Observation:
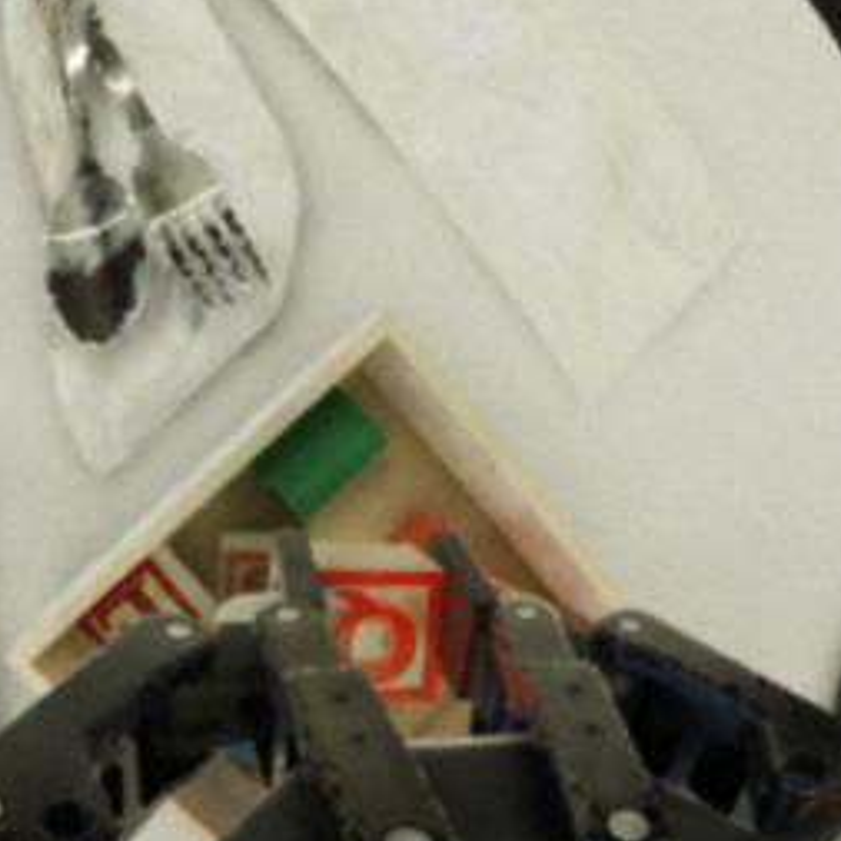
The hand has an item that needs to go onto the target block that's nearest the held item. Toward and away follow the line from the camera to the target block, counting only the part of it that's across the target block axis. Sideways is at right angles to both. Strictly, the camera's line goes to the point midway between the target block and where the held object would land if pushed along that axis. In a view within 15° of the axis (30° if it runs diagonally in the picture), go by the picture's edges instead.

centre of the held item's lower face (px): (349, 603)
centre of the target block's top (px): (272, 600)
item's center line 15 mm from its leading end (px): (361, 619)
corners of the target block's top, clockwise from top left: (222, 548), (326, 550), (321, 649), (219, 648)
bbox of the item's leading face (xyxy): [286, 541, 413, 661]
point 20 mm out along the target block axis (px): (278, 619)
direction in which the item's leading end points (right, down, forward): [-0.05, -0.07, 1.00]
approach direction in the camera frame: [-0.05, -0.07, 1.00]
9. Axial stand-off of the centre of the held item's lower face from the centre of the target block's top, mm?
Can't tell exactly from this far: probably 22 to 45 mm. A closer look would help.
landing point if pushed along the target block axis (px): (329, 572)
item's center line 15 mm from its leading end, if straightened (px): (360, 619)
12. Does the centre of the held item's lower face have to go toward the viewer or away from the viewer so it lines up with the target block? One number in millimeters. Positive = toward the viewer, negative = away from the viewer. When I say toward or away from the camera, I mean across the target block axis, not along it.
-0.4
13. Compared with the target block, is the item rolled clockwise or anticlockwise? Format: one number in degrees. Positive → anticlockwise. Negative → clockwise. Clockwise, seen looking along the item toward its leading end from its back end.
0
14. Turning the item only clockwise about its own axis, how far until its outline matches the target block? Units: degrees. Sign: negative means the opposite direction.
0
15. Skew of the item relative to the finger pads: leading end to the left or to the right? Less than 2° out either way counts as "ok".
ok
